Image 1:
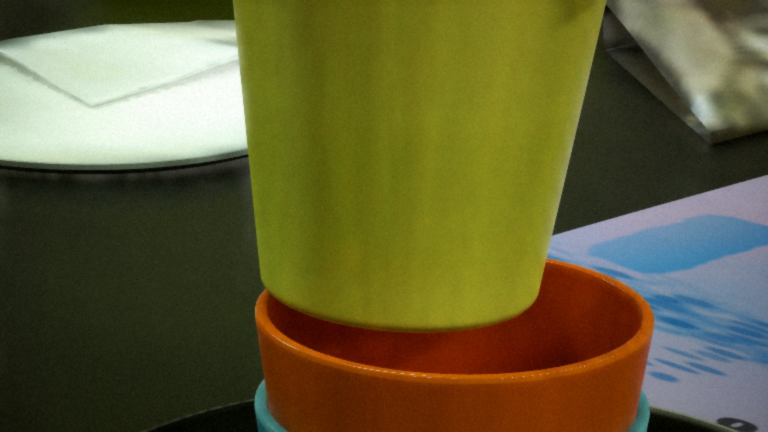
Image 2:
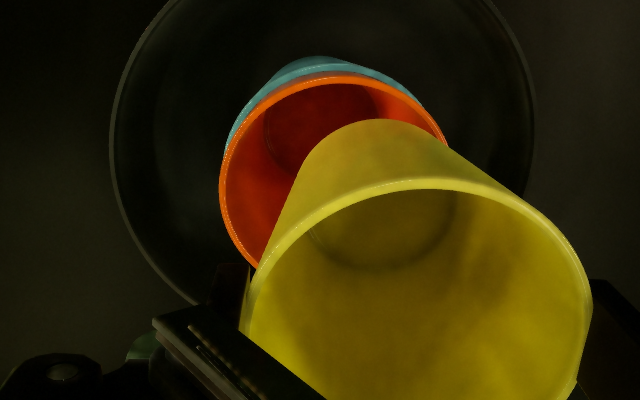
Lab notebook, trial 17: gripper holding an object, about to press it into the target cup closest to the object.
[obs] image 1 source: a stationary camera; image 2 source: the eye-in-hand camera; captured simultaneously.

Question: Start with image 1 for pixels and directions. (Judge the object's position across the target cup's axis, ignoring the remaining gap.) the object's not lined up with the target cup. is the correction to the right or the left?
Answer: to the right
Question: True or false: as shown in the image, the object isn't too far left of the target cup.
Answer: False
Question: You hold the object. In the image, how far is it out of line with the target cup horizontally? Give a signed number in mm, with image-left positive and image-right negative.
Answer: +11.1 mm
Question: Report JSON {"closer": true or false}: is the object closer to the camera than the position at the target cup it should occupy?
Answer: {"closer": false}
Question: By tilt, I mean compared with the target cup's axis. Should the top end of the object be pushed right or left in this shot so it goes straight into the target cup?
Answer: Left.
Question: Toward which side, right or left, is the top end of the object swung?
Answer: right
